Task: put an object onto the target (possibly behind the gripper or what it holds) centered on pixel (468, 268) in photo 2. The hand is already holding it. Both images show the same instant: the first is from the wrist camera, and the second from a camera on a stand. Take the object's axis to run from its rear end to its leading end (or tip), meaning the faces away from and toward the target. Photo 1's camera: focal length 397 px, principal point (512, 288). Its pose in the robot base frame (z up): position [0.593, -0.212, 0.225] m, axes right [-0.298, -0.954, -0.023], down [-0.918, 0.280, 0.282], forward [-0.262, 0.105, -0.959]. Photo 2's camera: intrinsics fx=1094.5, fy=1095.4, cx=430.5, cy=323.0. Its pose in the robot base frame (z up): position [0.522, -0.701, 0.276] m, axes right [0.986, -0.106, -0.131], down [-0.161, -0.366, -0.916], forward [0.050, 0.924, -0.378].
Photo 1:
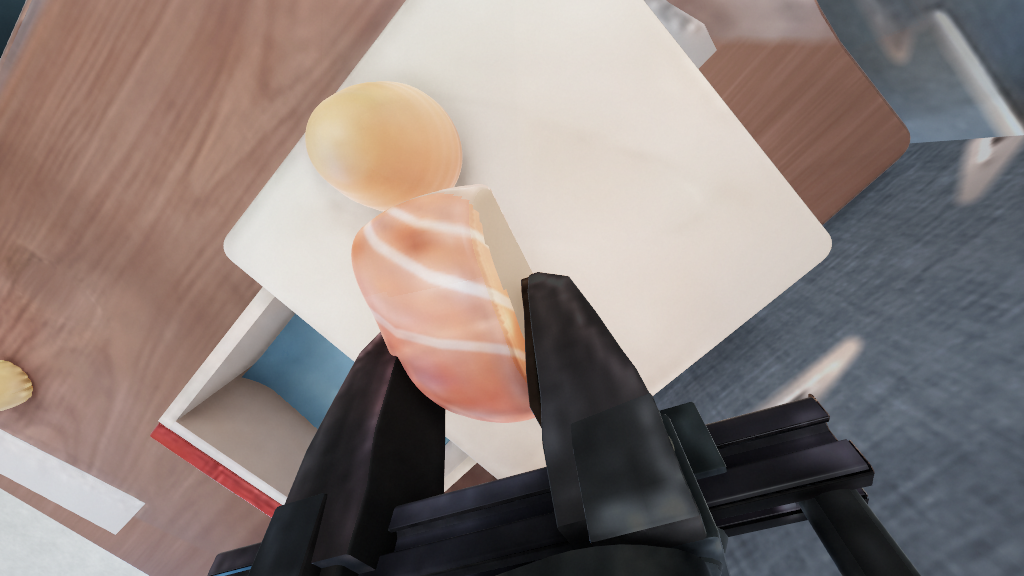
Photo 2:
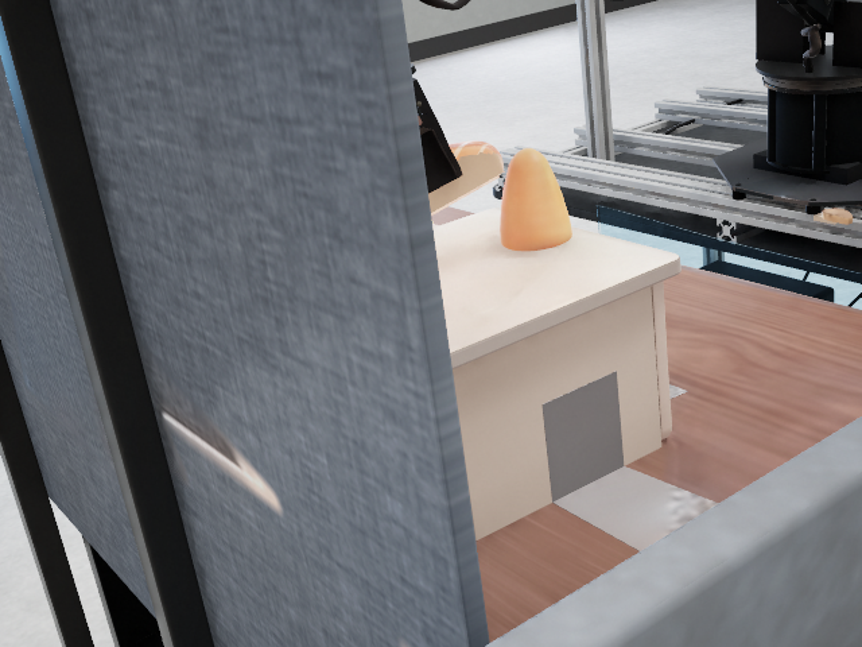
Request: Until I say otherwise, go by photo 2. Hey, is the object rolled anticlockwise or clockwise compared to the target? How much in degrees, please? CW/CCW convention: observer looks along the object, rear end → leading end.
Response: clockwise, 23.7°
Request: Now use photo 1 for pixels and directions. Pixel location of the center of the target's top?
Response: (522, 246)
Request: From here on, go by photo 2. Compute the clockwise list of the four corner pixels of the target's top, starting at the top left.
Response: (268, 280), (495, 205), (686, 255), (429, 359)
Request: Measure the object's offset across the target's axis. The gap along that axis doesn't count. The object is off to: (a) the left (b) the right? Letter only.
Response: a
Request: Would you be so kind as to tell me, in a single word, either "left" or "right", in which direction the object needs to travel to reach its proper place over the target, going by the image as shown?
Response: right
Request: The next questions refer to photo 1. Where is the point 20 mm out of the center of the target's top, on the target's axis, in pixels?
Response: (522, 260)
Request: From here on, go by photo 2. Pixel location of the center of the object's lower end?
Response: (457, 200)
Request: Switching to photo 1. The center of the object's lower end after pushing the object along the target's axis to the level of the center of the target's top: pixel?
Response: (489, 257)
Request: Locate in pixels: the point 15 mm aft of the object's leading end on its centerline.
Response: (465, 325)
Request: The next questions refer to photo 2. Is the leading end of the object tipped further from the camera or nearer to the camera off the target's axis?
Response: nearer
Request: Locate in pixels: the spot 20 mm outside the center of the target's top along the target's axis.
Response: (463, 229)
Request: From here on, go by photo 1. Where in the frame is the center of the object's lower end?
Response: (480, 283)
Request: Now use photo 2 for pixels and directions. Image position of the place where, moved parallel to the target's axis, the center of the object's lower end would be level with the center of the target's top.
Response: (465, 261)
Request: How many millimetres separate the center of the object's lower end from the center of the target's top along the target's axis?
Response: 31.5 mm
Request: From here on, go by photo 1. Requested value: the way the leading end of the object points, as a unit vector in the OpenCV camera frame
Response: [0.17, -0.64, 0.75]
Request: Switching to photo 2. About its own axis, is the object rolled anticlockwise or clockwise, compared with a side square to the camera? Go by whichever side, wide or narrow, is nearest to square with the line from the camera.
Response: anticlockwise
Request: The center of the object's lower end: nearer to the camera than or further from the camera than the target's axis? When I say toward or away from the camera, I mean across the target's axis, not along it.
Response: further
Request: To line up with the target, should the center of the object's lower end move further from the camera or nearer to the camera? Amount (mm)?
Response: nearer, 11.1 mm
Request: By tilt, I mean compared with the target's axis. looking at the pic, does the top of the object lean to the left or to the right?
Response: left
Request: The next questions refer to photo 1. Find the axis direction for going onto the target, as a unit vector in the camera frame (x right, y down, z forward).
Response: [0.02, -0.28, 0.96]
